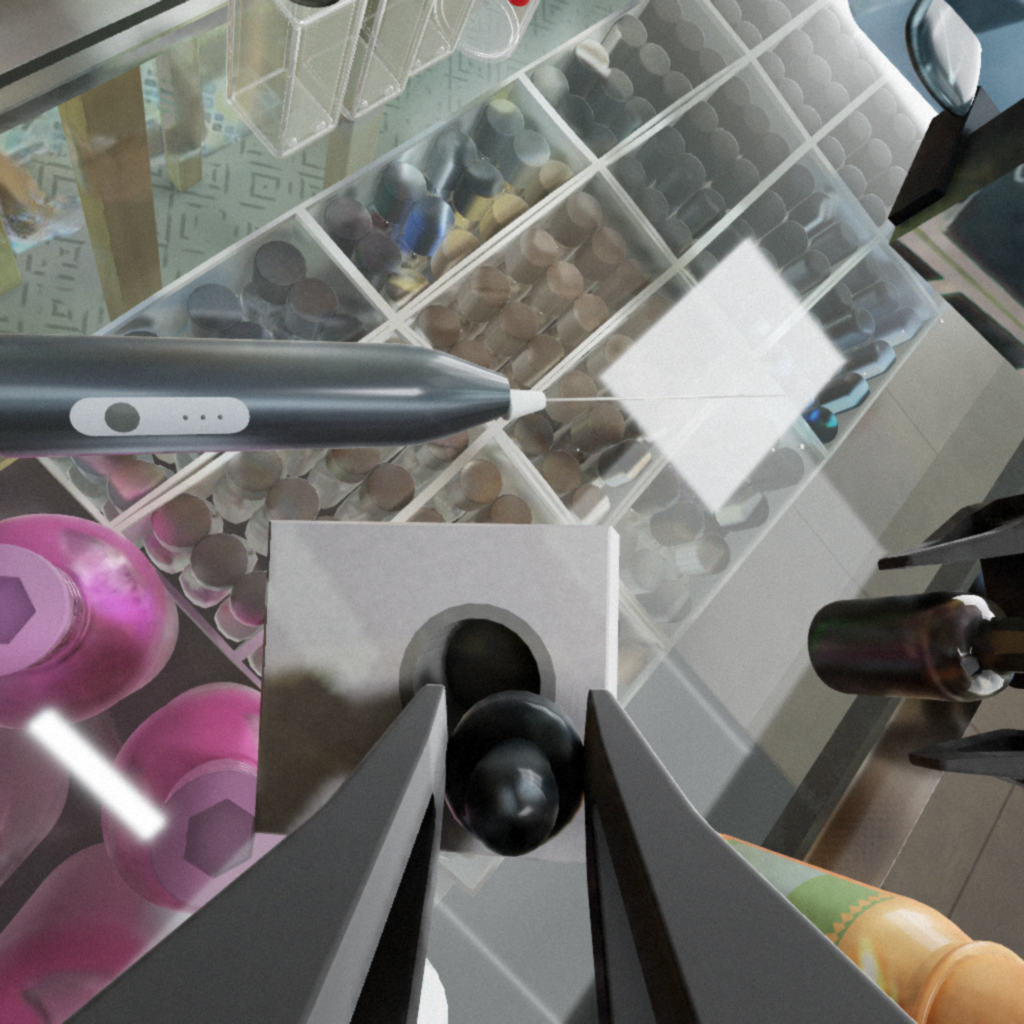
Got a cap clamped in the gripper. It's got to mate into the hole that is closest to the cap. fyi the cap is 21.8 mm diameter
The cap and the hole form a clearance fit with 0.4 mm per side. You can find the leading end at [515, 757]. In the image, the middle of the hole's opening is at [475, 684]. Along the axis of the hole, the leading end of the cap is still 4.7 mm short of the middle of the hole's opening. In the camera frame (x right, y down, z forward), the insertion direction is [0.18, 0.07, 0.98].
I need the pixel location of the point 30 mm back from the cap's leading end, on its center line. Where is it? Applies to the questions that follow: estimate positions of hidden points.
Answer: [511, 806]
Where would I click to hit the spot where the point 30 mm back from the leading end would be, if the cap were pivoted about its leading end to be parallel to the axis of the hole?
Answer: [474, 820]
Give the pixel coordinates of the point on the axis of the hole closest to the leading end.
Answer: [469, 688]
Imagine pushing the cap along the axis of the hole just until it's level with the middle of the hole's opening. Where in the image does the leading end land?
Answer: [520, 750]
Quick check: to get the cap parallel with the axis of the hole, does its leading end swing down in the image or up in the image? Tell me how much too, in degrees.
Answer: up, 3.3°
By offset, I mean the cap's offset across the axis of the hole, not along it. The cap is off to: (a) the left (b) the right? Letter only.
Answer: b
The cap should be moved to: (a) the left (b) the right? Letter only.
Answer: a
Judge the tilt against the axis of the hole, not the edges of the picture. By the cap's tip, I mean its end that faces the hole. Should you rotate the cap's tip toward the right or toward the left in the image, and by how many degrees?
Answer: Toward the right, 8.9°
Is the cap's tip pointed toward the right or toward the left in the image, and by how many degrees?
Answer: Toward the left, 8.9°
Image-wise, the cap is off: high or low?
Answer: Low
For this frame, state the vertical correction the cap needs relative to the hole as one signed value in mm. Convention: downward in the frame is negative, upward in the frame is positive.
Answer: +11 mm
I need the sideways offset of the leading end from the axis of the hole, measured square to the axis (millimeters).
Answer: 13 mm
